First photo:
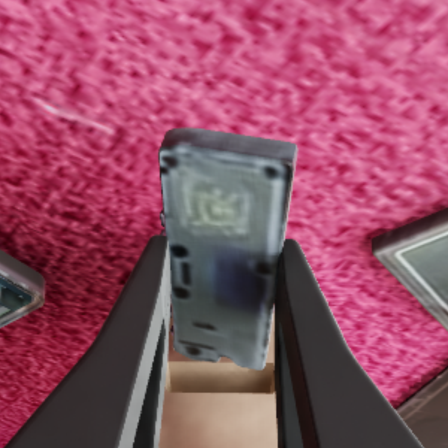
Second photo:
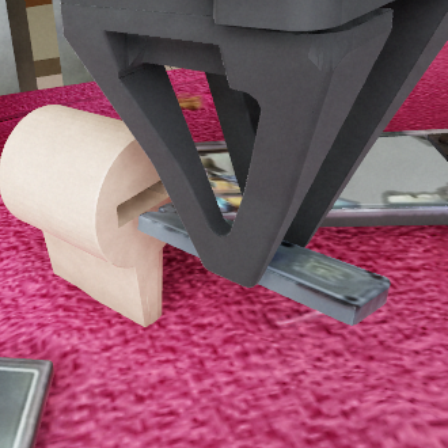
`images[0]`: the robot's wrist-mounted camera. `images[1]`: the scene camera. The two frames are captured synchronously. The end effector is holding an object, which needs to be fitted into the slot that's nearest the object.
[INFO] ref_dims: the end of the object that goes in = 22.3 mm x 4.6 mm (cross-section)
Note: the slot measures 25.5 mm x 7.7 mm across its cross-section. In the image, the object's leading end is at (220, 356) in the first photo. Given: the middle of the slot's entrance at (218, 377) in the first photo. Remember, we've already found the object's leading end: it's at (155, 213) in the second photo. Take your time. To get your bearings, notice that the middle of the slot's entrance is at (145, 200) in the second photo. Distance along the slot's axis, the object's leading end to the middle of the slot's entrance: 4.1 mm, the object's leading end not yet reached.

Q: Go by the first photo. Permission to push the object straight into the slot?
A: Not yet. Twist the object 13° anticlockwise, as seen from its rear end. Shift the object 3.0 mm toward the viewer. Then push it straight in.
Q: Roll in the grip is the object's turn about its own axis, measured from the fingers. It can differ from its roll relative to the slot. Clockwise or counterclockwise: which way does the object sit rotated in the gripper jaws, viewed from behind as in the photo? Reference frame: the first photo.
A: Clockwise
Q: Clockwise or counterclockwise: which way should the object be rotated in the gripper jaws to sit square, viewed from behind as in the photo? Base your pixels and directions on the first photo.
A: Counterclockwise
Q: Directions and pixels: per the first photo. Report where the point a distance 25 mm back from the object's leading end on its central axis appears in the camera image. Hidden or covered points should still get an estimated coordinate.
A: (221, 292)
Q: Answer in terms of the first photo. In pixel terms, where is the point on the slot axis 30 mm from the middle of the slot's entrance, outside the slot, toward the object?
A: (217, 304)
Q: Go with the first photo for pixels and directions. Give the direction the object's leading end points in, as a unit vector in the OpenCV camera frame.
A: [0.02, 0.65, 0.76]
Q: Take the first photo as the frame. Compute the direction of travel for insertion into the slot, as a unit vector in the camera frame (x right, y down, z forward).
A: [0.03, 0.64, 0.77]
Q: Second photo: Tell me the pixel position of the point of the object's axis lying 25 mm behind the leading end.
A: (224, 241)
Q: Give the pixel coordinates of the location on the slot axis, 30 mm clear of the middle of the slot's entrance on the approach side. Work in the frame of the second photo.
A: (228, 231)
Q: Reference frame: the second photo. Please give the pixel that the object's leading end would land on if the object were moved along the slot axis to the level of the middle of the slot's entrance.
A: (144, 209)
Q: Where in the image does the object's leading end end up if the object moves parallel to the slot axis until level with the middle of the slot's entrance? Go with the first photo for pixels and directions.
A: (220, 365)
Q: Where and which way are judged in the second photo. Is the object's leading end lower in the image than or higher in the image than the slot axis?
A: lower
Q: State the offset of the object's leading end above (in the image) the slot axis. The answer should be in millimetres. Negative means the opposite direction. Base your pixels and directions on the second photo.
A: -2.6
